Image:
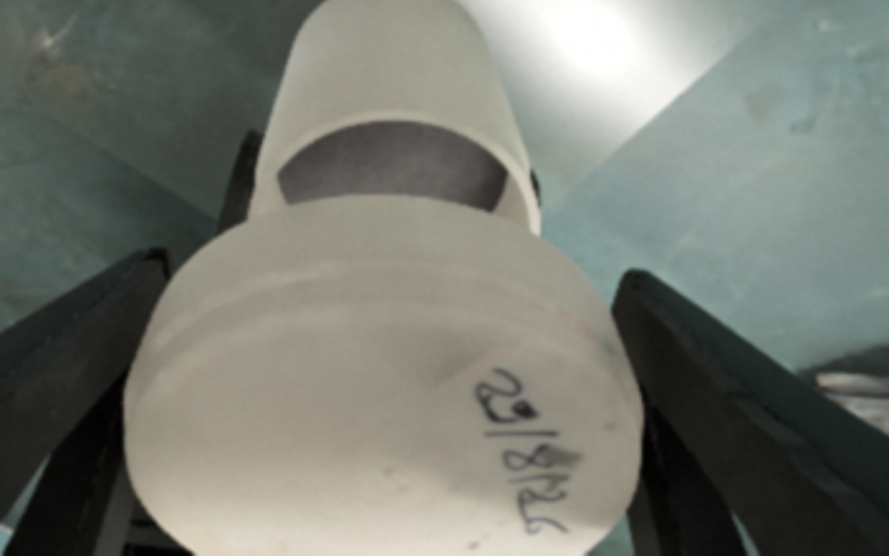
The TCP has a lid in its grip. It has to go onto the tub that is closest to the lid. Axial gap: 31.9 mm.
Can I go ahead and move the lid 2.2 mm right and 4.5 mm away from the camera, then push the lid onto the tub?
No. Swing the lid's back end 5° towards the camera, pivoting on its leading end. Then make that move, and guide it straight on.
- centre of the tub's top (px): [393, 237]
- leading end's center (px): [381, 366]
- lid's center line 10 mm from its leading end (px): [380, 439]
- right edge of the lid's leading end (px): [613, 369]
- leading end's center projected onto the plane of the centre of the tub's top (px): [381, 218]
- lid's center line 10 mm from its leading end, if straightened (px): [381, 434]
